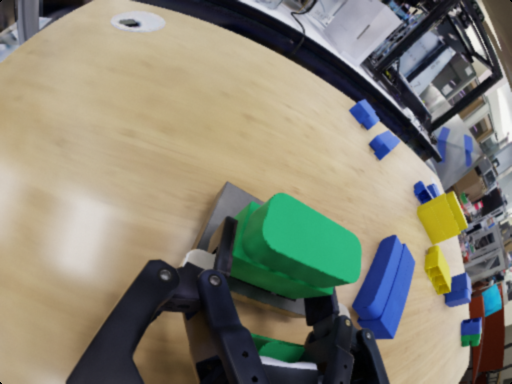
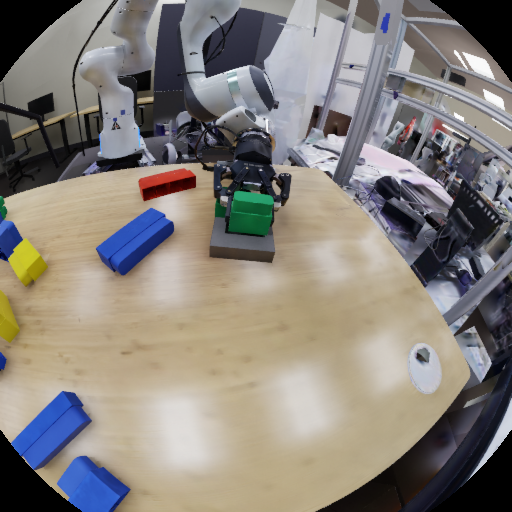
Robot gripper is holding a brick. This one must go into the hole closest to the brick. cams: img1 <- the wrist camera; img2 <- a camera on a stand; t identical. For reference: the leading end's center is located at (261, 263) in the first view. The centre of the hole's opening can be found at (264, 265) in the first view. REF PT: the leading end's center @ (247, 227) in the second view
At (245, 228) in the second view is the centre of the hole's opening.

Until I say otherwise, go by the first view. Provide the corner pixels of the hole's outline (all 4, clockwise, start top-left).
(230, 224), (304, 261), (295, 302), (213, 269)

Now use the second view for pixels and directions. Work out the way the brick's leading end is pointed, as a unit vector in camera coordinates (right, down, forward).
[-0.17, 0.68, 0.71]

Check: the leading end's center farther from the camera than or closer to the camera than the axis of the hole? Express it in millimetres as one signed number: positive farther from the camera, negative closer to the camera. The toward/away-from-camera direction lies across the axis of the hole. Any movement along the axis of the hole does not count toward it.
1

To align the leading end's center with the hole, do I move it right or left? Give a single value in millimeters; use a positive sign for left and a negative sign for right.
4

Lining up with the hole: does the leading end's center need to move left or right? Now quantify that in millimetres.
Left, 4 mm

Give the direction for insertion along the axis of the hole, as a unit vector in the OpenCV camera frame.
[-0.16, 0.68, 0.71]

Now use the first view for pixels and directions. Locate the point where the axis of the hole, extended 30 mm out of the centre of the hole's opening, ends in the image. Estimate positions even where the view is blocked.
(290, 257)

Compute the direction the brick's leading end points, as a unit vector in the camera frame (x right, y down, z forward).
[-0.46, 0.44, 0.78]

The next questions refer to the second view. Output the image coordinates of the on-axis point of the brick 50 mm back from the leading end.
(253, 201)

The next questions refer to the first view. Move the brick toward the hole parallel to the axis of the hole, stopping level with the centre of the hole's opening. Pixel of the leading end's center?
(258, 264)

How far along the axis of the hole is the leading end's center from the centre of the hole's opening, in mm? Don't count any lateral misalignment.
3 mm

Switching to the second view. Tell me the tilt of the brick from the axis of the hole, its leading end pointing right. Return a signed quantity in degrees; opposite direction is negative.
-1

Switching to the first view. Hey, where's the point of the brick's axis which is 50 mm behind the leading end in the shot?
(310, 245)

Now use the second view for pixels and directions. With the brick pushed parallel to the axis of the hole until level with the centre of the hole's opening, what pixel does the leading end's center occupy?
(247, 228)

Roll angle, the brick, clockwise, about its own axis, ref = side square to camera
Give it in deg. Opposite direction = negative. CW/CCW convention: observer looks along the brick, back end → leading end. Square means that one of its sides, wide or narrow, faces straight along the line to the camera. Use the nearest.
-7

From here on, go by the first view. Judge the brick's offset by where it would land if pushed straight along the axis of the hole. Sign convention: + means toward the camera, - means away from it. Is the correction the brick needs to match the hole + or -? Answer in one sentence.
The correction is -.

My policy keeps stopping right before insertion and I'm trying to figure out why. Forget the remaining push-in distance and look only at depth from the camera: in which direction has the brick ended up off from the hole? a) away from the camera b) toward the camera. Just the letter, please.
b
